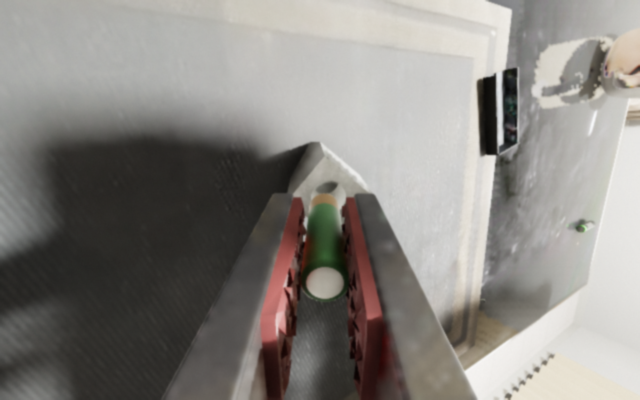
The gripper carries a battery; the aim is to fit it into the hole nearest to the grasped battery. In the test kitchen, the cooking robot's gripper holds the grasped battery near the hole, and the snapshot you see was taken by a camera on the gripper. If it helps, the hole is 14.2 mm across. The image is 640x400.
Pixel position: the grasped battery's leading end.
[324, 205]
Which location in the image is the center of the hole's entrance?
[328, 197]
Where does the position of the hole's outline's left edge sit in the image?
[311, 201]
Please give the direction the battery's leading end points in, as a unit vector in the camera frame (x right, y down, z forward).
[0.01, -0.34, 0.94]
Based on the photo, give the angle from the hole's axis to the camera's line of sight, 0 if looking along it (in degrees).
20°
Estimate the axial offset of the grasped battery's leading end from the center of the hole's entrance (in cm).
1.46 cm
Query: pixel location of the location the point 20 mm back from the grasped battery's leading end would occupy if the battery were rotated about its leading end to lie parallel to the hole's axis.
[328, 230]
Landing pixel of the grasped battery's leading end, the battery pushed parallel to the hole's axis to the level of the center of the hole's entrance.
[322, 193]
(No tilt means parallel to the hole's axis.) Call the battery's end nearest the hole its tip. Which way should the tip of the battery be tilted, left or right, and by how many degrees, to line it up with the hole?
Left, 3 degrees
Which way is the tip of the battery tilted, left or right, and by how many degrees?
Right, 3 degrees
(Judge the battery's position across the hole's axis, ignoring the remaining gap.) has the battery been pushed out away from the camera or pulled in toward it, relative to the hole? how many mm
pulled in toward the camera, 2.5 mm
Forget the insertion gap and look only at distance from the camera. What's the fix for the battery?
Move it away from the camera.
